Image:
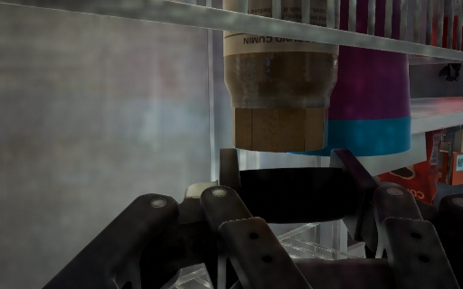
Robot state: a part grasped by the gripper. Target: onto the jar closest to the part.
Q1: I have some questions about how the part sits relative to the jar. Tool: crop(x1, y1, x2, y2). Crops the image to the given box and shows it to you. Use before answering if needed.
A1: crop(180, 69, 400, 289)
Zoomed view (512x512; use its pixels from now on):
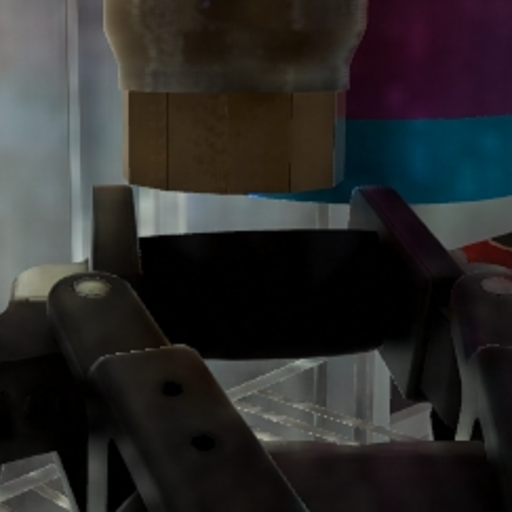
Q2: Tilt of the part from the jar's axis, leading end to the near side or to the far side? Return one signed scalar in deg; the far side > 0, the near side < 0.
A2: 15
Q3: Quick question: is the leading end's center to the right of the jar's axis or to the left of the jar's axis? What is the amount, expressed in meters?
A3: 0.0030 m right
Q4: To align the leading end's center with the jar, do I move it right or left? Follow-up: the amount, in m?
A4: 0.0030 m left
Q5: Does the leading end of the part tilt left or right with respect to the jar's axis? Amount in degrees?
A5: 3 degrees left
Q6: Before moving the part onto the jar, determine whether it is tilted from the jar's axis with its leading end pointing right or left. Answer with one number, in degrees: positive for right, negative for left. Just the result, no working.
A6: -3
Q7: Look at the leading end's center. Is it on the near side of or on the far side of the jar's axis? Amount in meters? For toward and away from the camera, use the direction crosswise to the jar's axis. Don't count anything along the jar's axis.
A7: Hard to tell from this view: probably between 0.0060 m to the near side and 0.0050 m to the far side. I'd look again from closer, or from another side.
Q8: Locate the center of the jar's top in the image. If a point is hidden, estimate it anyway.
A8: (232, 178)
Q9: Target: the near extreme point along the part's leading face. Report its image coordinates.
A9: (248, 230)
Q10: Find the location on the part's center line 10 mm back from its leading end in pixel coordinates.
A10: (251, 293)
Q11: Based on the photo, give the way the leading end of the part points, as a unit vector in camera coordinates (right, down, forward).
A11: [-0.03, -0.99, 0.11]
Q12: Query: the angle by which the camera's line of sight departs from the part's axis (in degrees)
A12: 88
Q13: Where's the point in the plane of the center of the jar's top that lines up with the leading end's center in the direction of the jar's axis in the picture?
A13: (249, 179)
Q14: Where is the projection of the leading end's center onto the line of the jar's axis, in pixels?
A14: (231, 235)
